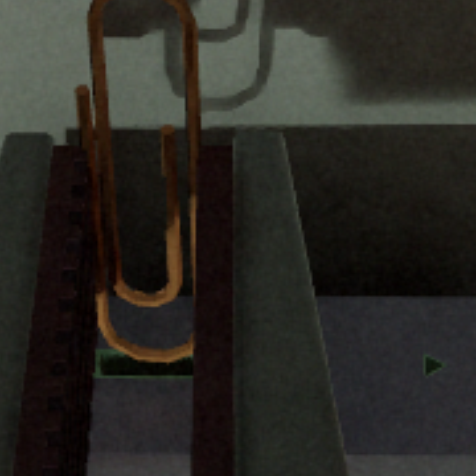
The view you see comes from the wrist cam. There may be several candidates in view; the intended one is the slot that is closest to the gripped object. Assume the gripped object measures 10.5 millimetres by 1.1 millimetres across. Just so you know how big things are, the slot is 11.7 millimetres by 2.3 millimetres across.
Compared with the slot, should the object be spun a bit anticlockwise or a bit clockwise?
anticlockwise
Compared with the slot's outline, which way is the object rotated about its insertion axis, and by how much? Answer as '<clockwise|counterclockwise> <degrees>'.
clockwise 6
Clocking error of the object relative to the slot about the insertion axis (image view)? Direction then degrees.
CW 6 deg
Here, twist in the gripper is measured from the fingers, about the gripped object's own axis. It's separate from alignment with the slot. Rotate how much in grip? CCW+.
+7°
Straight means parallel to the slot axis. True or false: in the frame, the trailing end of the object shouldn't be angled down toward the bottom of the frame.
False
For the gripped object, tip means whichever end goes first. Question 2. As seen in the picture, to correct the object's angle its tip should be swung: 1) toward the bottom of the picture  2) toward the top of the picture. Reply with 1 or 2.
2
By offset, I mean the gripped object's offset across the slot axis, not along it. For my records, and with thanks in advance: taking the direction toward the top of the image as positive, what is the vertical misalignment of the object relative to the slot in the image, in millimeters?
-0.9 mm
